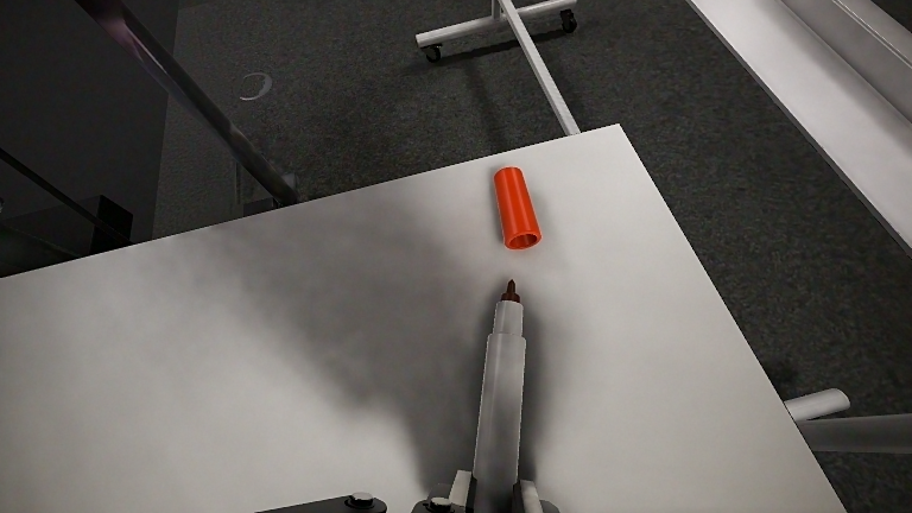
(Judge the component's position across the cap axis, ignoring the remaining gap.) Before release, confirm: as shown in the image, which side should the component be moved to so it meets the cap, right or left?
Right
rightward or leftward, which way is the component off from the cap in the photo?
leftward
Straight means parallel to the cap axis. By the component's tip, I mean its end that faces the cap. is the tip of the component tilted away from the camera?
yes
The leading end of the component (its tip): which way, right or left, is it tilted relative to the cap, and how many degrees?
Right, 15°
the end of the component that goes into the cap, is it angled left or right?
right
